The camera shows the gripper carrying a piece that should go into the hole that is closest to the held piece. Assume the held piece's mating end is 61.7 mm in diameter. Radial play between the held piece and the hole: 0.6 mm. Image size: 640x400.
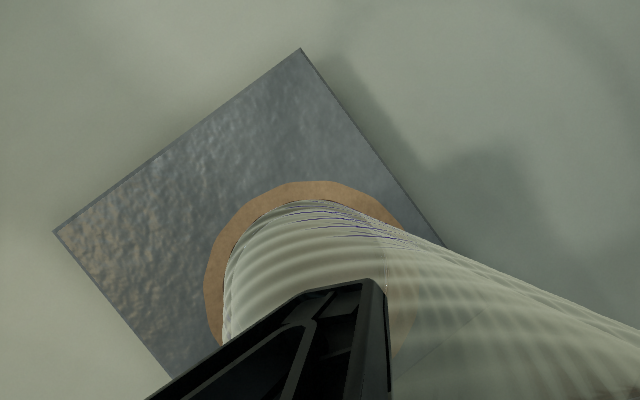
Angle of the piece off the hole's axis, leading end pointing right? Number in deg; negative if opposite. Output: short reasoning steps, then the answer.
Leading end at x=308, y=281
10 mm back along its center line: x=315, y=291
If it were straight, that would be at x=311, y=286
The difference has a component of 3.8 px right
At about 3.08 px/mm, that's 3.8 / 3.08 = 1.2 mm
Its rear end leans asin(1.2 / 10) = 7° that way, so its leading end points left
Answer: -7
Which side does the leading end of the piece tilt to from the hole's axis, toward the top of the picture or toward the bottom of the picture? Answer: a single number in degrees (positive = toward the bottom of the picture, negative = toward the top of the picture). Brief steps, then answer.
Leading end at x=308, y=281
10 mm back along its center line: x=315, y=291
If it were straight, that would be at x=311, y=286
The difference has a component of 5.1 px toward the bottom of the picture
At about 3.07 px/mm, that's 5.1 / 3.07 = 1.7 mm
Its rear end leans asin(1.7 / 10) = 10° that way, so its leading end points toward the top of the picture
Answer: -10
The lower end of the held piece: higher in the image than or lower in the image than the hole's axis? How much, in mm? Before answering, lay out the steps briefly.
Leading end at x=308, y=281, hole at x=313, y=289
Gap along the axis ≈ 5.6 mm
Pushed straight in, it lands at x=307, y=278
Its miss has a component of 10.9 px toward the top of the picture
Scale that way ≈ 2.84 px/mm
Offset = 10.9 / 2.84 = 3.8 mm
Answer: 3.8 mm higher
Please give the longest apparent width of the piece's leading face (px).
169
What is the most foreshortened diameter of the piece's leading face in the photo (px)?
155
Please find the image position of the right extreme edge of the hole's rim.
x=402, y=287
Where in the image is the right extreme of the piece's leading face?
x=388, y=276
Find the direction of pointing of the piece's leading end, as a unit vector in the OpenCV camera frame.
[-0.23, -0.20, 0.95]
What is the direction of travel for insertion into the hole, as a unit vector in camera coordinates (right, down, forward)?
[-0.11, -0.04, 0.99]
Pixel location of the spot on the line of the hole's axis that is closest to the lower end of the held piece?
x=315, y=292
